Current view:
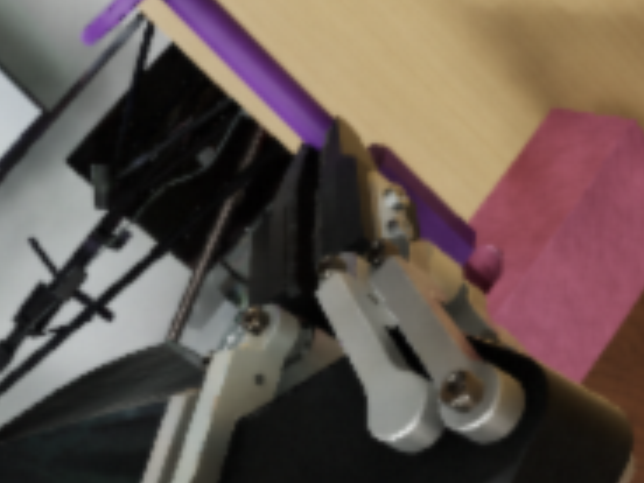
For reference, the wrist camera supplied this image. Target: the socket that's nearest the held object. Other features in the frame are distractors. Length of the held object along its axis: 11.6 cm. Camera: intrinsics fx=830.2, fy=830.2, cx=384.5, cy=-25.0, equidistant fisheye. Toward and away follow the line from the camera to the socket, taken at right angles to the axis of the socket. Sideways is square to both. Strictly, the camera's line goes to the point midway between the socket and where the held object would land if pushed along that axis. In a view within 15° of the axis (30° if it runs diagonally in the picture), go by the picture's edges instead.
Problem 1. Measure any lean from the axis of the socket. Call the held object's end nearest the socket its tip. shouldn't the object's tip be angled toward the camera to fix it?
no
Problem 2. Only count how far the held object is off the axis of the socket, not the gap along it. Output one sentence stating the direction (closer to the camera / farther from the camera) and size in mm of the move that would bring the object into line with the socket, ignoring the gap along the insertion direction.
Move it 3.1 mm farther from the camera.
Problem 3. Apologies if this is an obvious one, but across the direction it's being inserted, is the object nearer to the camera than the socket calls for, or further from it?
nearer
